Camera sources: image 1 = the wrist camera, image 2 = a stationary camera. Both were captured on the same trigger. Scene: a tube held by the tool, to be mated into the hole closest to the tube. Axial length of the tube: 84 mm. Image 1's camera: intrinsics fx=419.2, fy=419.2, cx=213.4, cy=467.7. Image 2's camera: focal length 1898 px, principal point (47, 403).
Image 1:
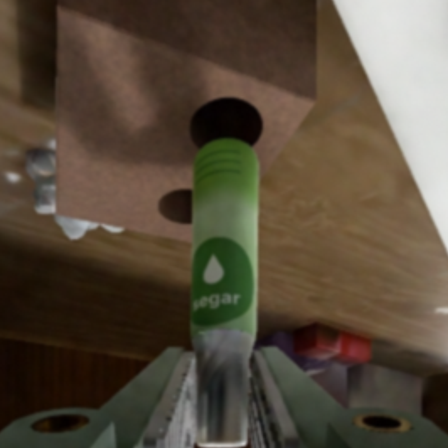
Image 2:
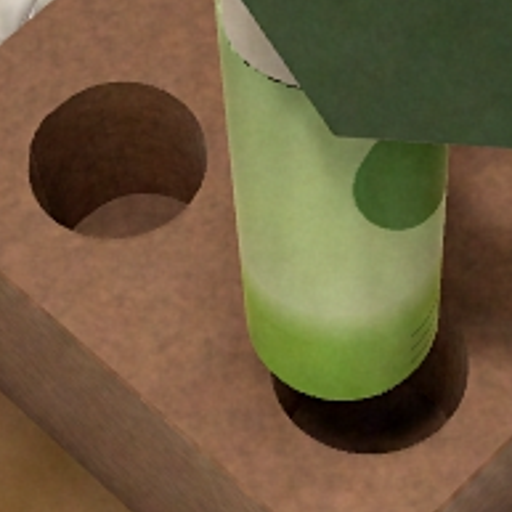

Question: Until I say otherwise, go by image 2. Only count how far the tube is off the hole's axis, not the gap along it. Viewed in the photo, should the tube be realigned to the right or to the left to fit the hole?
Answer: Right

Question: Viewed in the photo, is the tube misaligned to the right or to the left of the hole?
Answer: Left

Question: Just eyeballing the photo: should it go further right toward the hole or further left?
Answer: It should go further right.

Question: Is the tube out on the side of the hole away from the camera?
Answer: Yes
